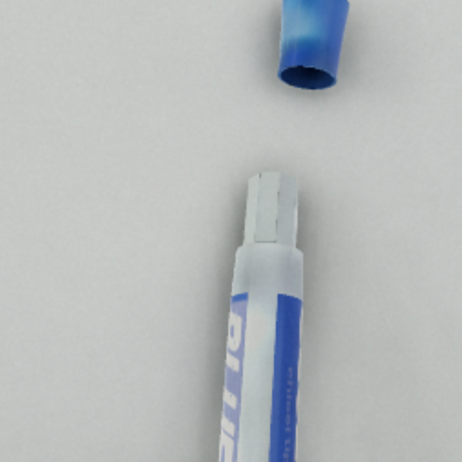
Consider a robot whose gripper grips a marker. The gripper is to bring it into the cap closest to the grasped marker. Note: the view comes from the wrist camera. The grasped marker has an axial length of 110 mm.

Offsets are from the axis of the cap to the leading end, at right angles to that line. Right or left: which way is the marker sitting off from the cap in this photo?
left

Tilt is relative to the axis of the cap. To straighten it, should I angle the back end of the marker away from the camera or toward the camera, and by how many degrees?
Away from the camera, 14 degrees

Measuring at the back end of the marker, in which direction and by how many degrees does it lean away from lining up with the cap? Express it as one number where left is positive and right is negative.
-3°

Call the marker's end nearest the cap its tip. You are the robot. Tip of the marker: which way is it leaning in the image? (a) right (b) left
b

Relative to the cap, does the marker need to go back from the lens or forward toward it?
Forward toward the lens, 3.3 mm.

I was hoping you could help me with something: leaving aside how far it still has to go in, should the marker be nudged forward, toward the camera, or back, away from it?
forward

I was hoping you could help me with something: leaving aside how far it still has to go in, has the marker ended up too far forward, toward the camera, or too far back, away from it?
back
